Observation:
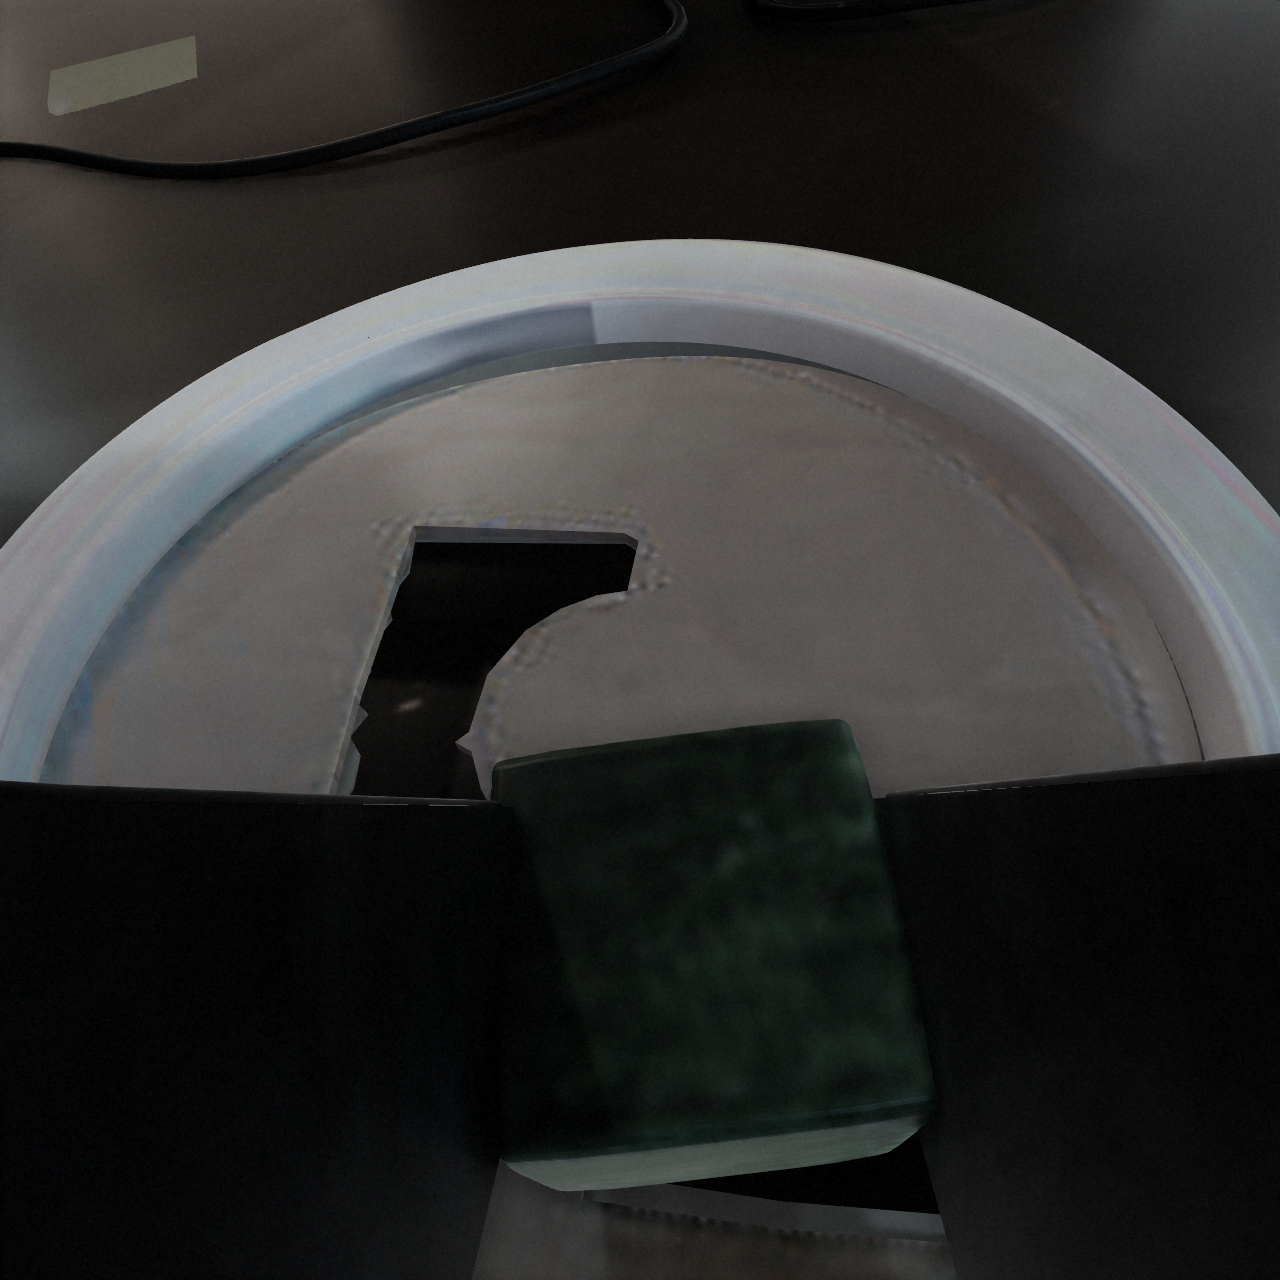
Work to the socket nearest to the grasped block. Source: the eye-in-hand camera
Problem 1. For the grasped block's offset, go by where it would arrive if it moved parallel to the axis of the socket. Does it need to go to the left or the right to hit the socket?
right
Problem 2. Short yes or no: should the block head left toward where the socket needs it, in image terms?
No
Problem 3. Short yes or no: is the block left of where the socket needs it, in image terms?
Yes
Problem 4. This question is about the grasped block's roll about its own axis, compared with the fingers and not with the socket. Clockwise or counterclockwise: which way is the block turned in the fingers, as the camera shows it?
counterclockwise
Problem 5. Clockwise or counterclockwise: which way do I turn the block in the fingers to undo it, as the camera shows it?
clockwise
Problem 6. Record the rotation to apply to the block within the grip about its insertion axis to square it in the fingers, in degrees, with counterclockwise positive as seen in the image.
-6°
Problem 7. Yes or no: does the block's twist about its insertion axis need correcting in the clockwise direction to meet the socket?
Yes
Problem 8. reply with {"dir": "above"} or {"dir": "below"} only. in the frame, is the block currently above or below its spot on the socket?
{"dir": "above"}
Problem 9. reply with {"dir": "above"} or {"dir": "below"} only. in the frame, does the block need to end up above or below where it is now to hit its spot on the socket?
{"dir": "below"}
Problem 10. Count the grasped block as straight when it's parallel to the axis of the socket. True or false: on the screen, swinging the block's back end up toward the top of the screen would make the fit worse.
False
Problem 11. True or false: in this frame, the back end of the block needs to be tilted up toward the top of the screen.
True
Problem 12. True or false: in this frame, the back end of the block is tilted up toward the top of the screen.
False
